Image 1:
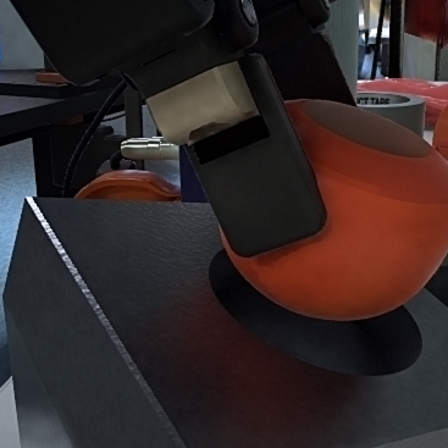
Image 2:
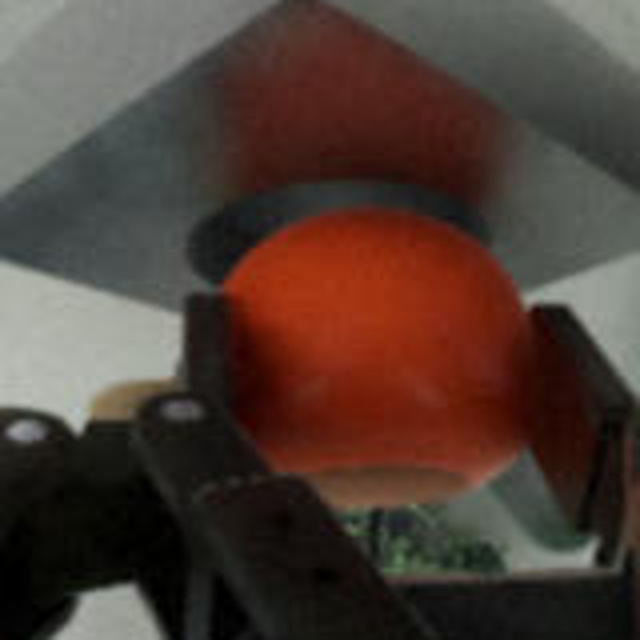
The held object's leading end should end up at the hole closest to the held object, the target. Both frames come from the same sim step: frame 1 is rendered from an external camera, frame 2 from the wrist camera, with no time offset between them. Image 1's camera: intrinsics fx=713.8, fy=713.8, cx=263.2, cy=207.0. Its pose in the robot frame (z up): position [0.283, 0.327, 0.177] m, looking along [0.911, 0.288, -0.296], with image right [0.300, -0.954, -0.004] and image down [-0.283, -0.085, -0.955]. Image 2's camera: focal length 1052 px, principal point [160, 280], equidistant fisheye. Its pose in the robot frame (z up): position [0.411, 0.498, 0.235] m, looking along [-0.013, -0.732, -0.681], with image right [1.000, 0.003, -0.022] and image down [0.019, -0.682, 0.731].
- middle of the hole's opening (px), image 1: [316, 300]
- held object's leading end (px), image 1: [303, 284]
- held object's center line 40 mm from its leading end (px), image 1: [358, 141]
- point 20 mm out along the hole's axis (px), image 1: [346, 231]
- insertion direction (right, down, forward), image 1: [-0.33, 0.87, 0.38]
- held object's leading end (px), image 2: [364, 245]
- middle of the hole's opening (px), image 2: [339, 252]
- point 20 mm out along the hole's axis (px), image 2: [344, 357]
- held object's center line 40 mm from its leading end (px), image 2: [371, 465]
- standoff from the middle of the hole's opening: 0.7 mm
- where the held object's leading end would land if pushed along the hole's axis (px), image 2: [364, 241]
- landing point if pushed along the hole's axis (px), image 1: [302, 286]

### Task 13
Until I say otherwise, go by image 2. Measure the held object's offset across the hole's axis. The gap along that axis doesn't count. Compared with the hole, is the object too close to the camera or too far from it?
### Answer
Too close

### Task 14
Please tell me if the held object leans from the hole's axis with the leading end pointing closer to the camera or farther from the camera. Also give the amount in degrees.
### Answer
farther, 2°

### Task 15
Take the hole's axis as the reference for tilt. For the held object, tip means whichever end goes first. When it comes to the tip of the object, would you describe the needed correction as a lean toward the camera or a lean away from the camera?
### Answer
Toward

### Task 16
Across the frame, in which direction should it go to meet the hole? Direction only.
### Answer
left

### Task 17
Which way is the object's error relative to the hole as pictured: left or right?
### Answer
Right
